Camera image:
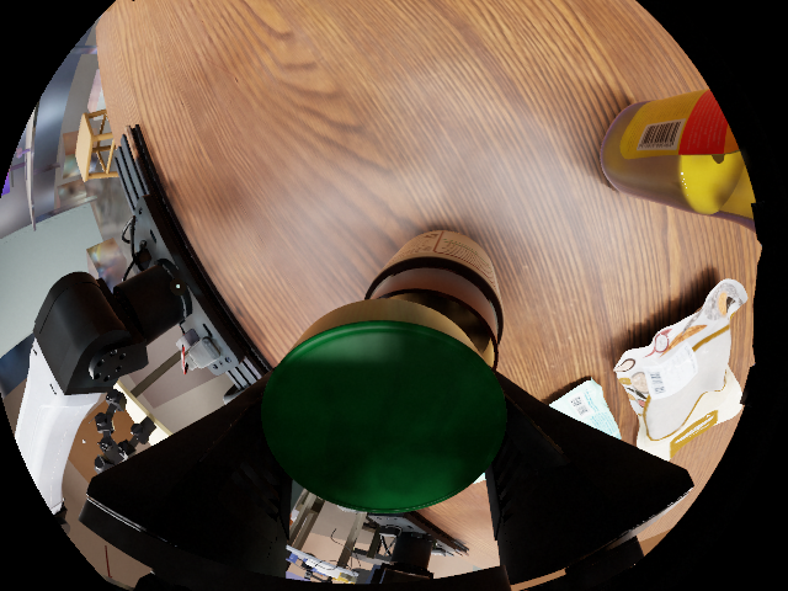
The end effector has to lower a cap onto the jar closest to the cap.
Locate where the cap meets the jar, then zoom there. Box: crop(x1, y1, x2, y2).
crop(190, 180, 580, 570)
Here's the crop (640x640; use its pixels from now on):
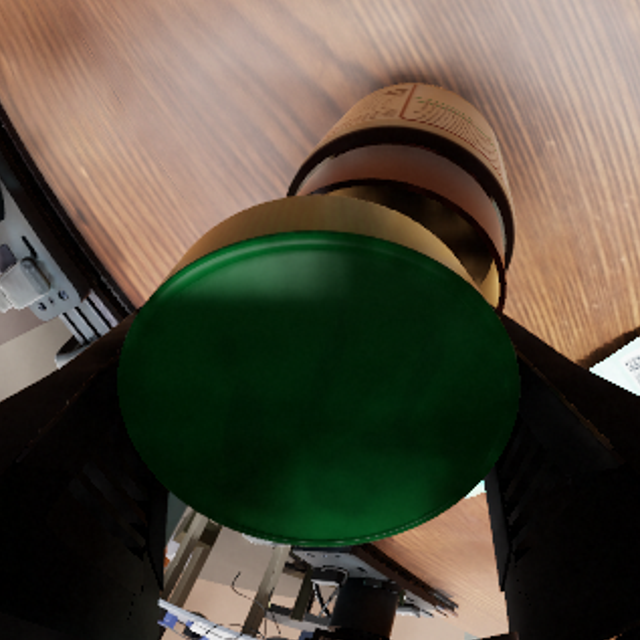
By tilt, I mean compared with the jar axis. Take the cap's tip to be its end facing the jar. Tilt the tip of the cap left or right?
Right
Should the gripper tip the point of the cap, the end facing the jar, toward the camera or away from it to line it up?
Toward the camera
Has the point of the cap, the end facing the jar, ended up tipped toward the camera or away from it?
Away from it
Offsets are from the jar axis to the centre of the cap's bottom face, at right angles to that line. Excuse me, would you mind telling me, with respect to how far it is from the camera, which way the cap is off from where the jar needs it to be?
Too far from the camera
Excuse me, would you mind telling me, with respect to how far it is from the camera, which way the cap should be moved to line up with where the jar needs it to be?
Nearer the camera
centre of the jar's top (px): [380, 293]
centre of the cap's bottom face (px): [319, 359]
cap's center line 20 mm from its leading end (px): [317, 420]
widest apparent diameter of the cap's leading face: 325 px
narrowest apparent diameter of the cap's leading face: 278 px
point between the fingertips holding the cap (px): [320, 329]
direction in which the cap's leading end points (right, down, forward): [-0.02, -0.18, 0.98]
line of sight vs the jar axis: 39 deg
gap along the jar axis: 23.2 mm
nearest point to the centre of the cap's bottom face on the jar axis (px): [359, 363]
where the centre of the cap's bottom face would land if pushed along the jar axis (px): [346, 290]
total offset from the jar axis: 8.2 mm
